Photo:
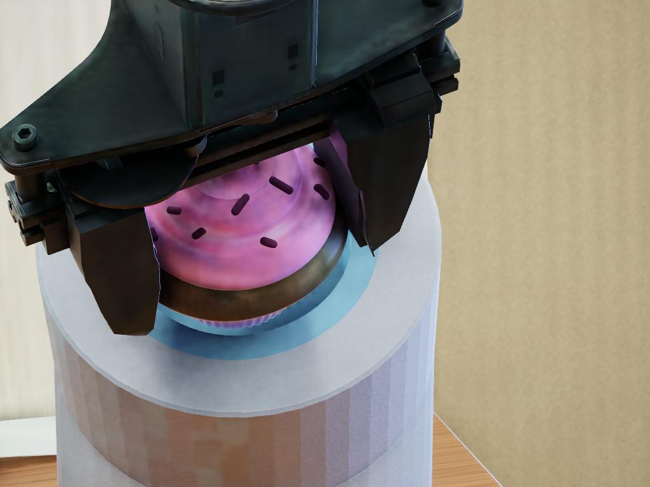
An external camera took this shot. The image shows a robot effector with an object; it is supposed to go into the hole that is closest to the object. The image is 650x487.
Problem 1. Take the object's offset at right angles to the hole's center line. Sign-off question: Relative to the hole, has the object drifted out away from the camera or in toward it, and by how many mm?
In toward the camera, 11 mm

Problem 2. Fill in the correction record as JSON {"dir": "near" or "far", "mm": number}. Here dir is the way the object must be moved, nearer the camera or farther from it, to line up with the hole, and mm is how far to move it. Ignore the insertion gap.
{"dir": "far", "mm": 11}

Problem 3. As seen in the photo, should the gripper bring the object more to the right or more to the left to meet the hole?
It should bring it more to the right.

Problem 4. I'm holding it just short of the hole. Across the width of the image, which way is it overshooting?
To the left.

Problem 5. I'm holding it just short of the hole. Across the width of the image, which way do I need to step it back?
To the right.
